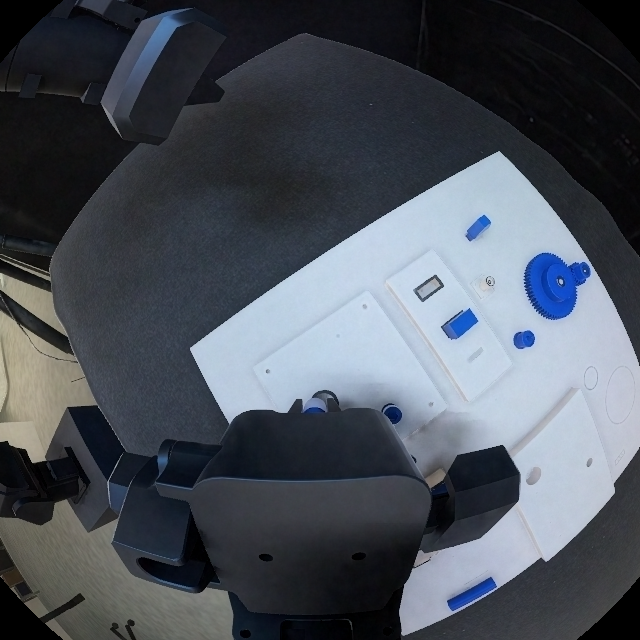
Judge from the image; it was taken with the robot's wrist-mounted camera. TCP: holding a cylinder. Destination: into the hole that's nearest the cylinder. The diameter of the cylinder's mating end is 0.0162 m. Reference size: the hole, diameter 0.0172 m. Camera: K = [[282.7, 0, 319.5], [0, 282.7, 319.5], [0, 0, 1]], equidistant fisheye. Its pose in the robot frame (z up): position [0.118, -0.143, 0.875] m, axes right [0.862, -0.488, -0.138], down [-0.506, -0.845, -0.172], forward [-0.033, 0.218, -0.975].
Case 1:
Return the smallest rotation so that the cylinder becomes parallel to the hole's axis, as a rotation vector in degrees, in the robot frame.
[-4, -7, 0]
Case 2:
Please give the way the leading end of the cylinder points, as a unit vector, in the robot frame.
[-0.12, 0.08, -0.99]
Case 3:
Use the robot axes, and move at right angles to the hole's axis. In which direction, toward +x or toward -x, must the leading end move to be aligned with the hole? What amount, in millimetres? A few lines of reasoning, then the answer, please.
Move to the right ≈ 6.1 mm, along [0.87, -0.49, 0.00]
Move toward the bottom of the picture ≈ -2.5 mm, along [-0.49, -0.87, 0.00]
x: 6.1 × 0.87 + -2.5 × -0.49 = 6.5 mm
So: +x, 6.5 mm
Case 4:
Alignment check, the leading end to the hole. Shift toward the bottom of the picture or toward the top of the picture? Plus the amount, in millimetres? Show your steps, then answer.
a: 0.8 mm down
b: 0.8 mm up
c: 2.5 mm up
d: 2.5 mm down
Leading end at (315, 408), hole at (324, 404)
Gap along the axis ≈ 4.4 mm
Pushed straight in, it lands at (316, 407)
Its miss has a component of 3.3 px toward the bottom of the picture
Scale that way ≈ 1.3 px/mm
Offset = 3.3 / 1.3 = 2.5 mm
So: c
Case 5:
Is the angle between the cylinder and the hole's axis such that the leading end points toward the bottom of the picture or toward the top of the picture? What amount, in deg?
0°
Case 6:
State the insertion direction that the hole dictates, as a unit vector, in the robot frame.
[0.00, 0.00, -1.00]
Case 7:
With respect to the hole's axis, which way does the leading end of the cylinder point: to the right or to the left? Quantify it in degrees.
left, 8°
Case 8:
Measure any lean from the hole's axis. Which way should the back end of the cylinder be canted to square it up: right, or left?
It should be canted left.
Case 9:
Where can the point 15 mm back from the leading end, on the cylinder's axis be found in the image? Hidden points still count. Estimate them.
(315, 411)
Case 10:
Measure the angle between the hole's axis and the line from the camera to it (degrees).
10°
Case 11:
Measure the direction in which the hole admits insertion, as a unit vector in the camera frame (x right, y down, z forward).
[0.14, 0.17, 0.98]
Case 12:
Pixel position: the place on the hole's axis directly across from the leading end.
(323, 405)
